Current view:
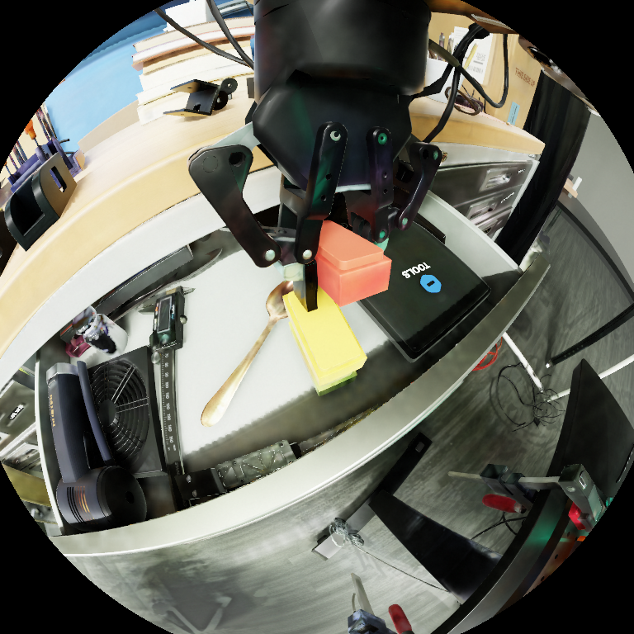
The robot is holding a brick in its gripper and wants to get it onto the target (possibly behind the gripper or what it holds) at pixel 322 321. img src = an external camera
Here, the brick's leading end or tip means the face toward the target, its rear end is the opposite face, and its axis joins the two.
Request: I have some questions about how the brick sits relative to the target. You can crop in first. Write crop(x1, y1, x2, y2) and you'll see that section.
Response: crop(200, 180, 420, 400)
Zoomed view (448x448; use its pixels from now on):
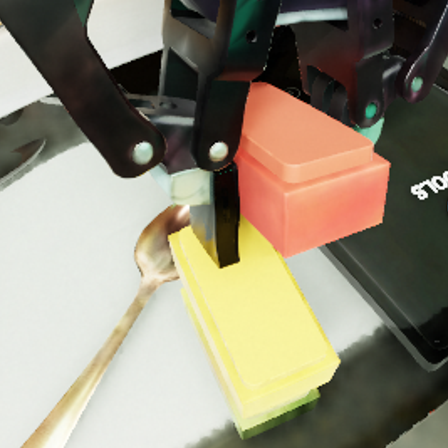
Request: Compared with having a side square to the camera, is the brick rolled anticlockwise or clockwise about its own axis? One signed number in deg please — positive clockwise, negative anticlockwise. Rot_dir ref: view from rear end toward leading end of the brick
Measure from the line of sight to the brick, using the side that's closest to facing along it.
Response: -30.5
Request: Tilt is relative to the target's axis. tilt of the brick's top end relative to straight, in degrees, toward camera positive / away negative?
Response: -19.0°
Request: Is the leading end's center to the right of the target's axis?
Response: Yes
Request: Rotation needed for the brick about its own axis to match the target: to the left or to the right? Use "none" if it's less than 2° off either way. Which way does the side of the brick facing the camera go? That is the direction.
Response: Left
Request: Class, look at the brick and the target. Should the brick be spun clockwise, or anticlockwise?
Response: clockwise
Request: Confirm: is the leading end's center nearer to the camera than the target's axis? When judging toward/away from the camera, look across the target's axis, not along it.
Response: No
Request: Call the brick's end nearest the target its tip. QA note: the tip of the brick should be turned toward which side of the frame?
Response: Left
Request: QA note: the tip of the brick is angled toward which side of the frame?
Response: Right
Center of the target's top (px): (248, 287)
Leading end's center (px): (274, 186)
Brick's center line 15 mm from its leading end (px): (274, 142)
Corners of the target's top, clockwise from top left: (174, 229), (250, 203), (333, 352), (246, 390)
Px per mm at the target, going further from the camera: 2.9
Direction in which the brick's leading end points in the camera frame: [0.05, 0.75, 0.66]
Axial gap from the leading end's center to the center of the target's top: 16.8 mm
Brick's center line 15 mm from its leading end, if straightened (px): (277, 152)
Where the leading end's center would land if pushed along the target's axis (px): (272, 219)
